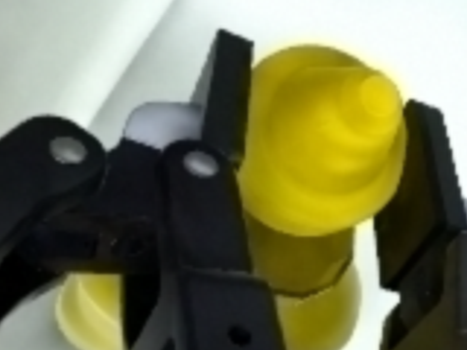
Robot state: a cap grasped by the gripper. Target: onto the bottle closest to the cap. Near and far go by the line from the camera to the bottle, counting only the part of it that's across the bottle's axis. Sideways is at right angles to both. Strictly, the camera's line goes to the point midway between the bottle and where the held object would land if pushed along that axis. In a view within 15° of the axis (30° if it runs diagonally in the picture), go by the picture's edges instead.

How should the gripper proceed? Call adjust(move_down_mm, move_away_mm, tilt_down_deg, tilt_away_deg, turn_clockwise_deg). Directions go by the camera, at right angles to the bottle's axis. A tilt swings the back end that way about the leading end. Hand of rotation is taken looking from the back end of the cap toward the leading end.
adjust(11.0, -8.9, -5, 9, 0)
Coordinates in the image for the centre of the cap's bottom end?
[304, 146]
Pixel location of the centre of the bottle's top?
[290, 227]
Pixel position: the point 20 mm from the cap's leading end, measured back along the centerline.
[342, 120]
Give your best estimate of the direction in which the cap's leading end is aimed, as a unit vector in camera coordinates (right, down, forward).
[-0.34, 0.34, 0.88]
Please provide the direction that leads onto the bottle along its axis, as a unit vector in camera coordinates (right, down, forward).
[-0.38, 0.49, 0.78]
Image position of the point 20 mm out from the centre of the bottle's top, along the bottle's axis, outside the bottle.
[330, 196]
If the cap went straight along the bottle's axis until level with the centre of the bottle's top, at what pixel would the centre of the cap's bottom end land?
[283, 167]
